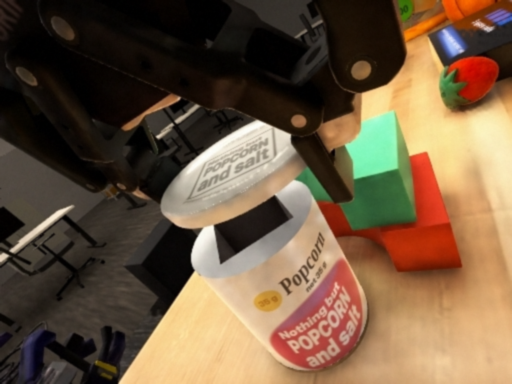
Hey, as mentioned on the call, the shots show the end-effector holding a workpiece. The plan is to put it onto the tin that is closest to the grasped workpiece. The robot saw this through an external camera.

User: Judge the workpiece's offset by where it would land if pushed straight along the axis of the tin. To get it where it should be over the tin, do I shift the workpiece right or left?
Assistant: left
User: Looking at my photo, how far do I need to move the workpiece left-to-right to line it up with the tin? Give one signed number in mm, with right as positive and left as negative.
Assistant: -13.0 mm
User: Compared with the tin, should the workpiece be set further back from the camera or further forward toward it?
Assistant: Further back
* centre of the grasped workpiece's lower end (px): x=242, y=167
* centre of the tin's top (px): x=247, y=221
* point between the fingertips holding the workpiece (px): x=272, y=211
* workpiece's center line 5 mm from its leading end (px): x=237, y=158
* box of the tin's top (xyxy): [191, 178, 312, 278]
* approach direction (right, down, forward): [0.50, 0.76, 0.41]
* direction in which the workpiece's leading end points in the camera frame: [0.48, 0.76, 0.44]
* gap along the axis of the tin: 31.0 mm
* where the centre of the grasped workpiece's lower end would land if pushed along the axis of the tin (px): x=274, y=216
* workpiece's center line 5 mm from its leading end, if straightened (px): x=237, y=158
